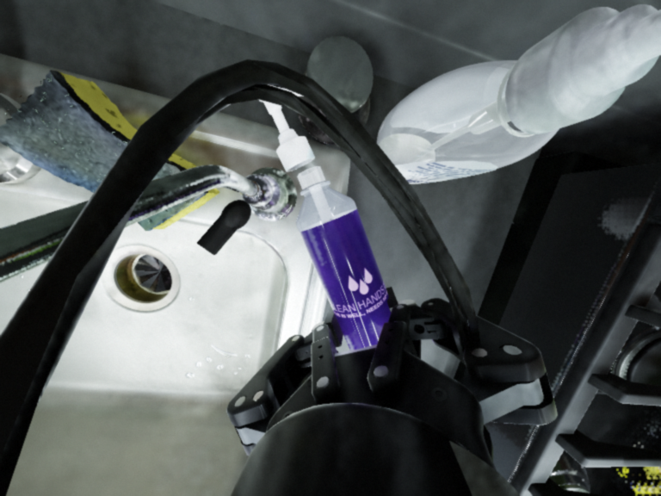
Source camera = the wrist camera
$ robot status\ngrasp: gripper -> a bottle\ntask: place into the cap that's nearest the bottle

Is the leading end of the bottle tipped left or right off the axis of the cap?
Right
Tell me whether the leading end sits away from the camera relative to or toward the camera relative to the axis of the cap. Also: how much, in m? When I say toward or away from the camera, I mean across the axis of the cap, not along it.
Hard to tell from this view: somewhere between 0.0170 m toward and 0.0060 m away. I'd look again from closer, or from another side.
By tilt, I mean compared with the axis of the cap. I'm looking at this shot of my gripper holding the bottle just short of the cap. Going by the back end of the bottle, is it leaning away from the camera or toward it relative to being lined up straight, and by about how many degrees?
Toward the camera, 6°
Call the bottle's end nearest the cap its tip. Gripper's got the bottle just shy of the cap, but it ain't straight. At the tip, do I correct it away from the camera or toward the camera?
Toward
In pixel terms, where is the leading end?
(308, 171)
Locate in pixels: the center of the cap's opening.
(300, 164)
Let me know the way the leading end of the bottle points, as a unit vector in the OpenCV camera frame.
[-0.37, -0.91, -0.19]
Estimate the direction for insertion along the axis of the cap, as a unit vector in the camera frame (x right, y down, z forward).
[-0.41, -0.86, -0.29]
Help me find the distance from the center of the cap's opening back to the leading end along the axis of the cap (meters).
0.0072 m
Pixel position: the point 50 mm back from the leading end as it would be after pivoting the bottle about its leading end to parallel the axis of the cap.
(336, 231)
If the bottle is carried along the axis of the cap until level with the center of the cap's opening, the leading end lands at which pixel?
(304, 161)
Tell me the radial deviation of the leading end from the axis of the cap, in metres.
0.0065 m
